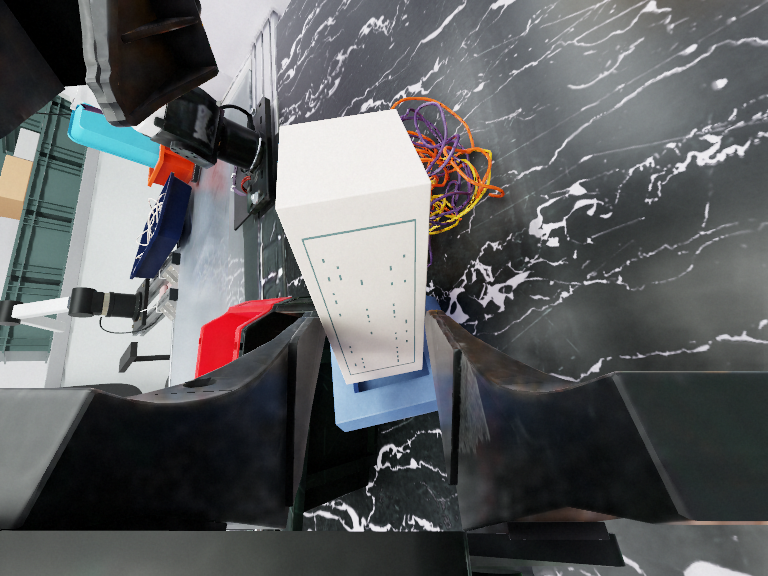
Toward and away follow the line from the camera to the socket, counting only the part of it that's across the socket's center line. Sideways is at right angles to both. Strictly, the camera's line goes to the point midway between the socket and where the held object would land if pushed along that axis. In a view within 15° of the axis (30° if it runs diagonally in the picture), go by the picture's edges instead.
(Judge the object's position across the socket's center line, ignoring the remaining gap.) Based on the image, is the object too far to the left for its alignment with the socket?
Yes
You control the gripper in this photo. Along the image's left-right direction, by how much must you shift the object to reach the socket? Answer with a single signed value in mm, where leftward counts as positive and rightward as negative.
-2.4 mm
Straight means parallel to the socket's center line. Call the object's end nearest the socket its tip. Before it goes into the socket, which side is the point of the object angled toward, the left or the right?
It's angled toward the left.
